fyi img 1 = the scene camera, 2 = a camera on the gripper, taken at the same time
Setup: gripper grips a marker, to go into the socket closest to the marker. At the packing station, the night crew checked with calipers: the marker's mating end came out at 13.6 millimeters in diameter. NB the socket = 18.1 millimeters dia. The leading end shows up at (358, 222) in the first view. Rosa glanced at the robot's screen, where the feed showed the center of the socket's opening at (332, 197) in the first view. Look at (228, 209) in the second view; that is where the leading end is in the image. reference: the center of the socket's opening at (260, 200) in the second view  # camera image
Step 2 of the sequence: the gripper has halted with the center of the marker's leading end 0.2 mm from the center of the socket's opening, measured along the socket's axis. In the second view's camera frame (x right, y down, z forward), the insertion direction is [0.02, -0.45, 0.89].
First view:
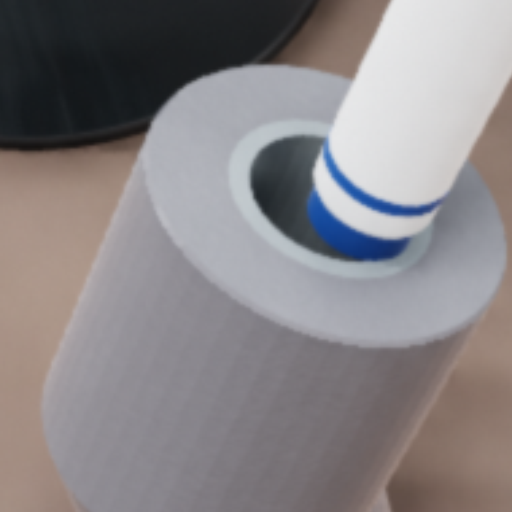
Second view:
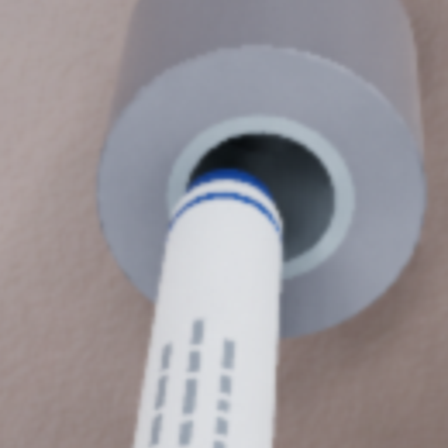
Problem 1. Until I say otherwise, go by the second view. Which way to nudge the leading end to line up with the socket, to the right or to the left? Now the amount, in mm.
4 mm right

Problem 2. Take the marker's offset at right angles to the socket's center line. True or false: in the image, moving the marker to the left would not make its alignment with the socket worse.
False

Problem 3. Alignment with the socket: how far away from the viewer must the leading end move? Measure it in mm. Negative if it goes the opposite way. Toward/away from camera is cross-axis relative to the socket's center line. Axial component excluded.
-2

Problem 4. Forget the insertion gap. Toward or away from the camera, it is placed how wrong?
Too far away from the camera

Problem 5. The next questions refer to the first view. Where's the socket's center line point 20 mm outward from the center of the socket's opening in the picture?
(399, 61)

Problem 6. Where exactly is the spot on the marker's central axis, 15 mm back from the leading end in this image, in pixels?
(408, 123)

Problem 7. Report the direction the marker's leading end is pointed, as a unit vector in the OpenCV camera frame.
[-0.41, 0.65, 0.64]

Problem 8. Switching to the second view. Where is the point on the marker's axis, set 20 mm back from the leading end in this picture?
(219, 291)

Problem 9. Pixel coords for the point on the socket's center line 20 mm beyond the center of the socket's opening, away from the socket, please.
(255, 282)

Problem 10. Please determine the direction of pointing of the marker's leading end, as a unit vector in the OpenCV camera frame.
[0.03, -0.45, 0.89]

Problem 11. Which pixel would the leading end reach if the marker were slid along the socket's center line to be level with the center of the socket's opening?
(228, 209)

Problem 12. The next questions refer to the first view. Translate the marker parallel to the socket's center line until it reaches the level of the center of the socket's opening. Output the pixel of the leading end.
(357, 223)
